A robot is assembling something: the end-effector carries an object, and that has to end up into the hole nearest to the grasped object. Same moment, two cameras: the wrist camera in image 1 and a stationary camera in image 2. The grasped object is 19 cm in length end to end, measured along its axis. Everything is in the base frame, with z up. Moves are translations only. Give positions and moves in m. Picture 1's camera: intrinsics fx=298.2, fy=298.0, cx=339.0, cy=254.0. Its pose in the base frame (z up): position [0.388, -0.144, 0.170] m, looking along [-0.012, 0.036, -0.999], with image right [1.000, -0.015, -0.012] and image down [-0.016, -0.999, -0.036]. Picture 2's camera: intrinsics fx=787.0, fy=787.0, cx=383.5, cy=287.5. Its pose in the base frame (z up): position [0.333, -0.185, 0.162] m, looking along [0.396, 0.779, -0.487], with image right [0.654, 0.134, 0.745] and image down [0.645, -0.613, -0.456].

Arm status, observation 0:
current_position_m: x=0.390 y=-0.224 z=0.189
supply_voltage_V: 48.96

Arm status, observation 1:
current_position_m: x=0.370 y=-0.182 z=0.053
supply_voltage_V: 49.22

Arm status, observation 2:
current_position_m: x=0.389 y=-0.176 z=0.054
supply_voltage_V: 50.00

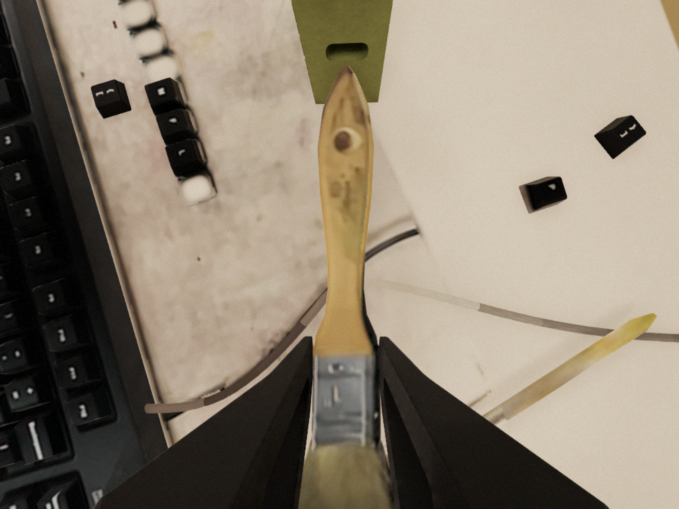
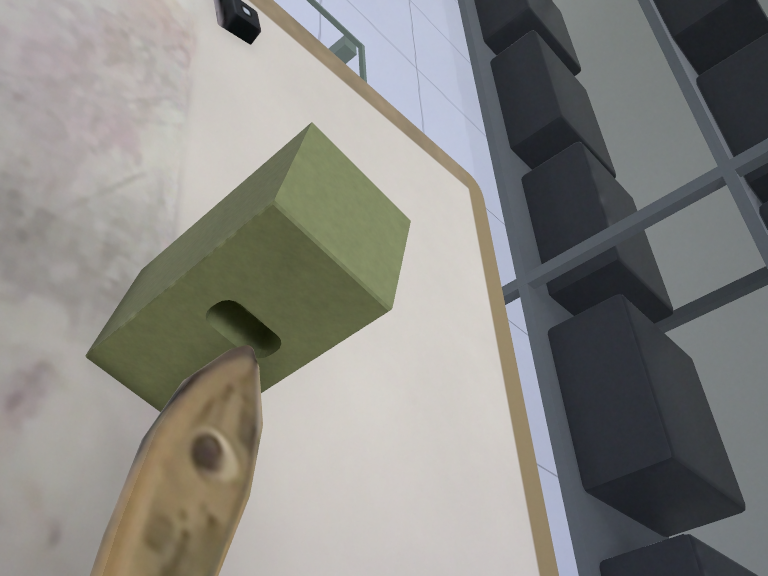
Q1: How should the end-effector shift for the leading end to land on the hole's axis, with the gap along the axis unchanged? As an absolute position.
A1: x=0.389 y=-0.176 z=0.048
